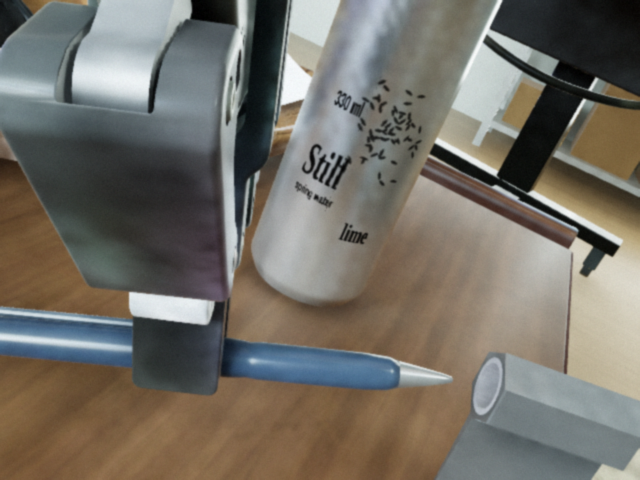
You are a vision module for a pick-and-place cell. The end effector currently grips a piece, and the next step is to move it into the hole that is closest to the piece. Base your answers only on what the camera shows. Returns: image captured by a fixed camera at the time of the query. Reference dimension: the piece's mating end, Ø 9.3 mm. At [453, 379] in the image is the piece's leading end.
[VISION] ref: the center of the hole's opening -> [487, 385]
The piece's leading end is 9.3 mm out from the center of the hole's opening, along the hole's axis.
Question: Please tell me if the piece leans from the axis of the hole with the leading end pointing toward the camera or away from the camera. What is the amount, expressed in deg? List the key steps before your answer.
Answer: If it were straight, the piece would be seen about 69° from end-on
It's seen about 75° from end-on
Its rear end leans 75 - 69 = 6° away from the camera, so its leading end points toward the camera
Answer: Toward, 6°

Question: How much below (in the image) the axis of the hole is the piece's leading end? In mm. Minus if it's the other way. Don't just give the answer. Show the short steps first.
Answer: Leading end at [453, 379], hole at [487, 385]
Gap along the axis ≈ 9.3 mm
Pushed straight in, it lands at [484, 391]
Its miss has a component of 5.9 px down in the image
Scale that way ≈ 3.75 px/mm
Offset = 5.9 / 3.75 = 1.6 mm
Answer: 1.6

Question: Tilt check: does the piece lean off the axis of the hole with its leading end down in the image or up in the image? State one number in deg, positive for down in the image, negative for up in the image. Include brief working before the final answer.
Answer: Leading end at [453, 379]
50 mm back along its center line: [267, 361]
If it were straight, that would be at [277, 318]
The difference has a component of 45.1 px down in the image
At about 3.86 px/mm, that's 45.1 / 3.86 = 11.7 mm
Its rear end leans asin(11.7 / 50) = 14° that way, so its leading end points up in the image
Answer: -14
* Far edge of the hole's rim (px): [478, 382]
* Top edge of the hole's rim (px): [494, 362]
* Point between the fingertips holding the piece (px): [183, 366]
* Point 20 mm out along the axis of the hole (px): [419, 361]
